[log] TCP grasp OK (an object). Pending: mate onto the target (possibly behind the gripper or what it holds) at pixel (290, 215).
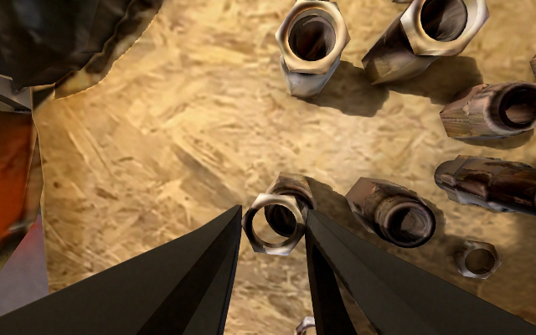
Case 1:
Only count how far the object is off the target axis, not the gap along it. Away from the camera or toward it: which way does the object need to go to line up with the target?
toward
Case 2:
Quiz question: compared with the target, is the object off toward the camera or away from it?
Away from it
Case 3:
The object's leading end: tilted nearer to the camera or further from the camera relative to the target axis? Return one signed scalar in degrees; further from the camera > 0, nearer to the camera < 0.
1
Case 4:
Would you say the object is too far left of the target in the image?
Yes
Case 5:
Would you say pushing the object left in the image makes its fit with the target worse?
Yes
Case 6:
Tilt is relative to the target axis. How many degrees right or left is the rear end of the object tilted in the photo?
5° right.
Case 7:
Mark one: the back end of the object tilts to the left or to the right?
right
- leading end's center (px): x=274, y=222
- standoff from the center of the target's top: 2.8 mm
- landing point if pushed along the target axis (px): x=274, y=220
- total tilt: 5 deg
